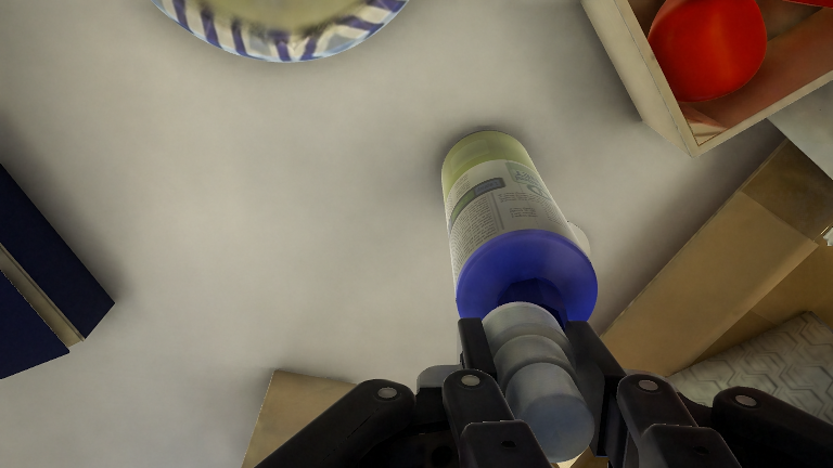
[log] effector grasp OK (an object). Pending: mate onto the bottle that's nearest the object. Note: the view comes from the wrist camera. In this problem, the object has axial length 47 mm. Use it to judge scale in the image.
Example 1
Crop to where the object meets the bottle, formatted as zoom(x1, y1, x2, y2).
zoom(400, 158, 710, 468)
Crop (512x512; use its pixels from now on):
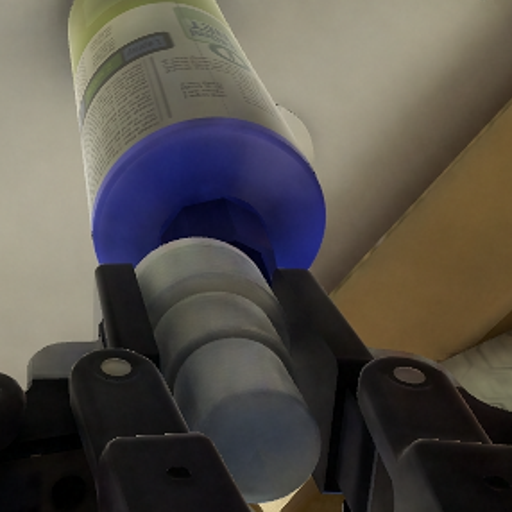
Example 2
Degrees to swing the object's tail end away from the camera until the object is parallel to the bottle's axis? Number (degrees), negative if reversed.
14.2
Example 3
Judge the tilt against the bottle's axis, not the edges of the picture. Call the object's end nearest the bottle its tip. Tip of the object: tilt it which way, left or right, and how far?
4.2° to the right
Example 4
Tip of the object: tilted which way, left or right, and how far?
4.2° to the left
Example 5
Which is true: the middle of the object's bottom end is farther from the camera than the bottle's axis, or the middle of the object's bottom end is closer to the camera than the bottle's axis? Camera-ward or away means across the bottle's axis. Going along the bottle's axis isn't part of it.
closer
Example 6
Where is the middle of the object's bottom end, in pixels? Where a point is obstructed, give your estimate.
(194, 307)
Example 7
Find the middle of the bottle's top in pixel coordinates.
(225, 281)
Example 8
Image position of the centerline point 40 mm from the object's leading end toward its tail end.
(242, 419)
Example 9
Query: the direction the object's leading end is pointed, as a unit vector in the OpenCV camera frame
[0.00, -0.21, 0.98]
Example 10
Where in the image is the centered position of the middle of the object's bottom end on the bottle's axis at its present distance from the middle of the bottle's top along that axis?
(237, 320)
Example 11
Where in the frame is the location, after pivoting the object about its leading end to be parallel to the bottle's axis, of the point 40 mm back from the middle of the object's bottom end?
(238, 478)
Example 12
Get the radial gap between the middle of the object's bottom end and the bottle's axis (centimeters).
0.9 cm
